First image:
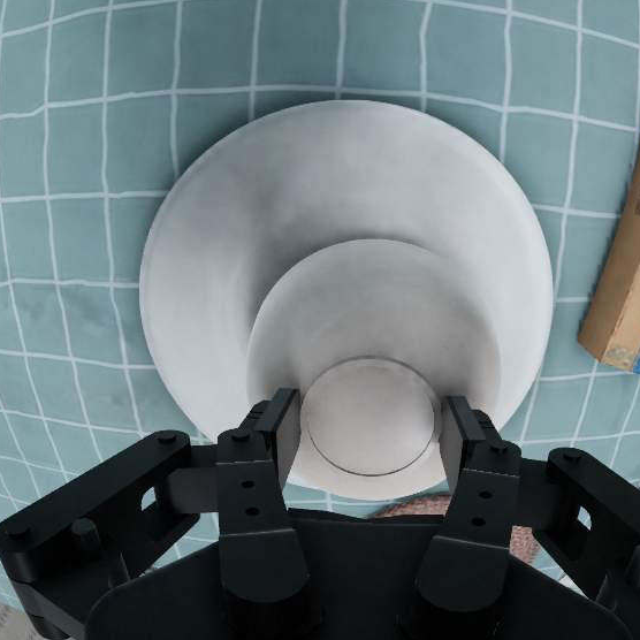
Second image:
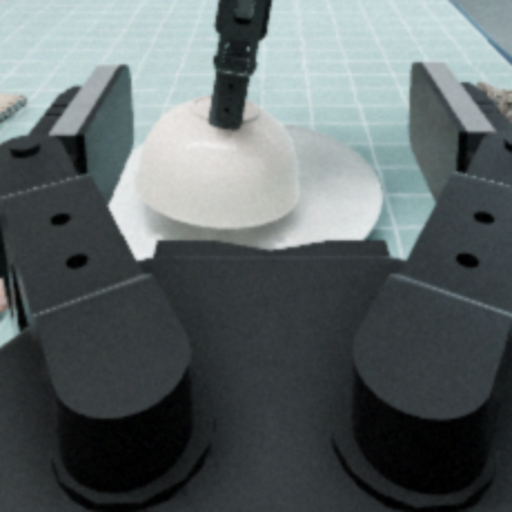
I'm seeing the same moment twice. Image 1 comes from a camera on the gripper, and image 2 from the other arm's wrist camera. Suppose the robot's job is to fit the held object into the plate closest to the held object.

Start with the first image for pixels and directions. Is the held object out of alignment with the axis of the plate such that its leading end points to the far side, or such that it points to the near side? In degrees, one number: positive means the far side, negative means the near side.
+7
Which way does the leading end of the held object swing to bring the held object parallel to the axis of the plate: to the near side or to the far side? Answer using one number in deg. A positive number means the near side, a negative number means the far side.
+7
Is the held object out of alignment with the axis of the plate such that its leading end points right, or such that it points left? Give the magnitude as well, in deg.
right, 4°
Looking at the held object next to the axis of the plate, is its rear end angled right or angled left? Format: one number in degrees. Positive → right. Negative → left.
-4
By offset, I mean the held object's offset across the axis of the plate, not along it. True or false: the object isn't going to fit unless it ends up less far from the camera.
True
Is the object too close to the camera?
No.
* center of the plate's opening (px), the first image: [348, 326]
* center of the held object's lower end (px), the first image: [373, 366]
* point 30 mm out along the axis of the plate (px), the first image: [349, 354]
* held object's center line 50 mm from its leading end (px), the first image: [371, 416]
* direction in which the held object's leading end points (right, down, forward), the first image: [0.02, -0.20, 0.98]
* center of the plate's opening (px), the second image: [240, 186]
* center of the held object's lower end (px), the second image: [217, 183]
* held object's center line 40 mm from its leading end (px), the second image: [222, 130]
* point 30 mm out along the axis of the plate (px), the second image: [239, 149]
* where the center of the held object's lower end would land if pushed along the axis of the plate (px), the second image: [217, 195]
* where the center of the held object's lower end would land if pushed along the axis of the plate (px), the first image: [372, 356]
